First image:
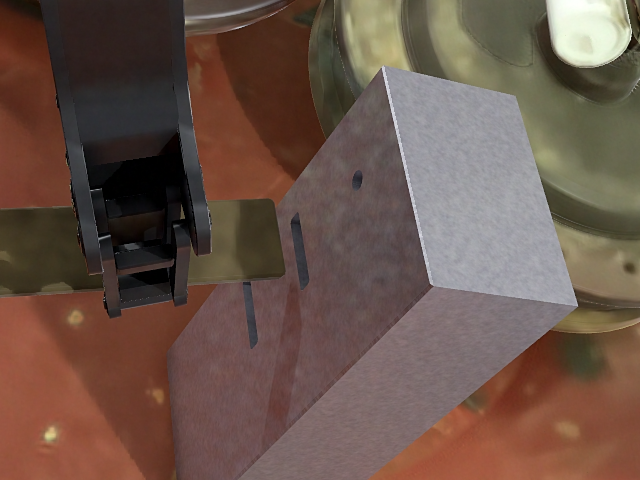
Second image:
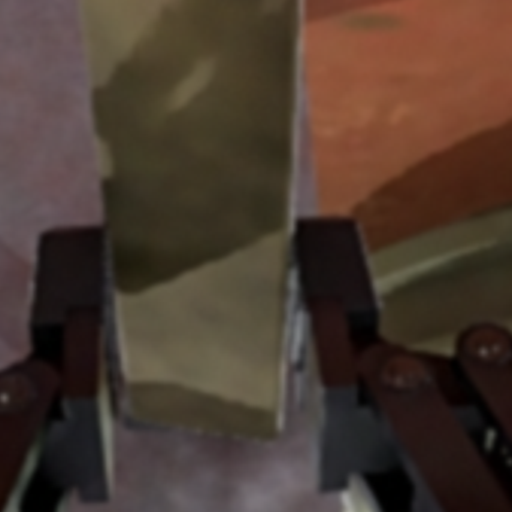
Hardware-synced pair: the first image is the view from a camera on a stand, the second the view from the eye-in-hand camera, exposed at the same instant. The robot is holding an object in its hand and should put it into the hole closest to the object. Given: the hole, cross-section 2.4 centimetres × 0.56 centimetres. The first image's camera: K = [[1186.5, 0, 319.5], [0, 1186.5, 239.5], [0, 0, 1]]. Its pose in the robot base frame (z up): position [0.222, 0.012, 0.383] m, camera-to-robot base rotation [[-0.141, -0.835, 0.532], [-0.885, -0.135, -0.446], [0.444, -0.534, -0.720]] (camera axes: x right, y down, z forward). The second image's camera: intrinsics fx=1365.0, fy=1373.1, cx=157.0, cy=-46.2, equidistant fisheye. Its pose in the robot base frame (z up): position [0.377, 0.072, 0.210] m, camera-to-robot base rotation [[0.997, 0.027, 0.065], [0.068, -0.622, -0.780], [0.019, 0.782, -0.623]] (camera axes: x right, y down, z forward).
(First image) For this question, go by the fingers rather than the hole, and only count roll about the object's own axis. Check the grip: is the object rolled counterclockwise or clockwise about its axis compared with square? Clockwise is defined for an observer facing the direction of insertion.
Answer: Clockwise
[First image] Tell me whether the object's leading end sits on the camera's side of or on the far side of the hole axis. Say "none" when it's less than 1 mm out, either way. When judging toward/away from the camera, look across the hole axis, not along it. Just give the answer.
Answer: Camera's side
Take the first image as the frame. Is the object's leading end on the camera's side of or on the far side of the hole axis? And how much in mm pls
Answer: Camera's side, 3.4 mm
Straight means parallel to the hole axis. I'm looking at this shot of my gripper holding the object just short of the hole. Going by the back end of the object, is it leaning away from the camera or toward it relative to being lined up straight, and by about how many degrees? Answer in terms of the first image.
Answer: Away from the camera, 4°
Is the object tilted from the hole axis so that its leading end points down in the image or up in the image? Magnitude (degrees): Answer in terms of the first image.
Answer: Up, 11°
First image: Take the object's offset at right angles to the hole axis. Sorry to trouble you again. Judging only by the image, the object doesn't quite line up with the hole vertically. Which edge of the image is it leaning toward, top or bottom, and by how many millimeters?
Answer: Top, 2.6 mm
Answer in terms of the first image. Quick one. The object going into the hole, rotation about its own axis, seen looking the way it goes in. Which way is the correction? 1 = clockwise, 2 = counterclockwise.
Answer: 2
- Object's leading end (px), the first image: [278, 238]
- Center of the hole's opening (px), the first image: [299, 250]
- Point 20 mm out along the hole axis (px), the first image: [234, 241]
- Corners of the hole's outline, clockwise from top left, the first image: [298, 210], [309, 282], [301, 292], [290, 221]
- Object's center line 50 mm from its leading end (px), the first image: [98, 247]
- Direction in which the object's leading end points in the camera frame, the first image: [0.93, -0.05, 0.37]
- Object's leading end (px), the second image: [205, 421]
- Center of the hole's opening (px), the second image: [198, 413]
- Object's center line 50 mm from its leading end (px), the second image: [198, 222]
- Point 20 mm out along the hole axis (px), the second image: [211, 368]
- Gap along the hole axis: 8.6 mm
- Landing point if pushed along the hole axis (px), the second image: [199, 439]
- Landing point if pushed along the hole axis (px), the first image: [306, 242]
